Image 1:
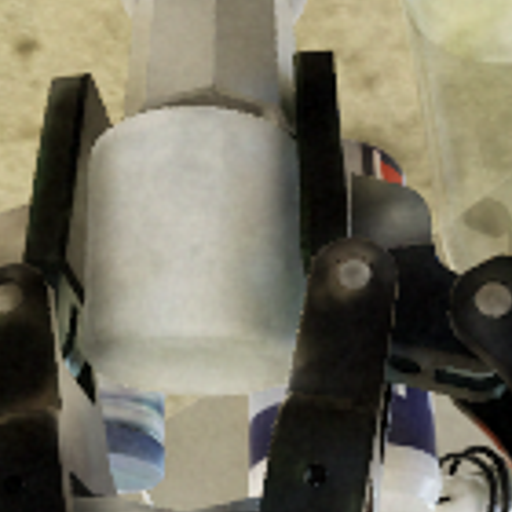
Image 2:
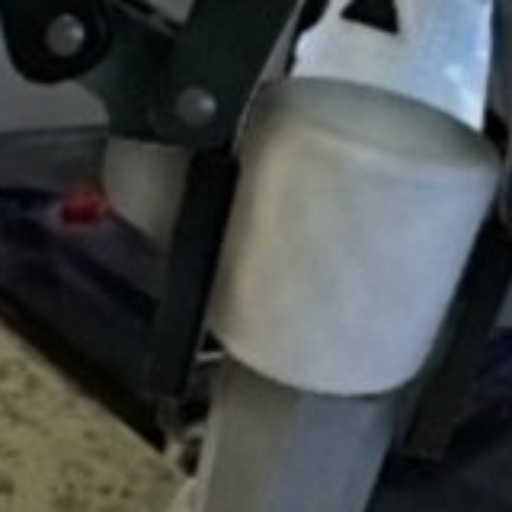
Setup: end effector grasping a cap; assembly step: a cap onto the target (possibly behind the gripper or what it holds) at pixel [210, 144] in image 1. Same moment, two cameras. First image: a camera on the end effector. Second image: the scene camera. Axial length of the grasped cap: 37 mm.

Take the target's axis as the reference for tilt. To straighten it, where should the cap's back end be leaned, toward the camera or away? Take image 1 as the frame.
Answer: It should be leaned toward the camera.
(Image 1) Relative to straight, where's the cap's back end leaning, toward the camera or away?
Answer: It's leaning away from the camera.
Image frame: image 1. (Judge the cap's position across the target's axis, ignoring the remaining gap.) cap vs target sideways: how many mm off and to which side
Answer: 2.1 mm, left
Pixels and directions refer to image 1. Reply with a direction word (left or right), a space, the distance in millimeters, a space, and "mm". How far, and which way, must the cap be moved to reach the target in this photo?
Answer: right 2.1 mm
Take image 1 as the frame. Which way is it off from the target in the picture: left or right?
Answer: Left
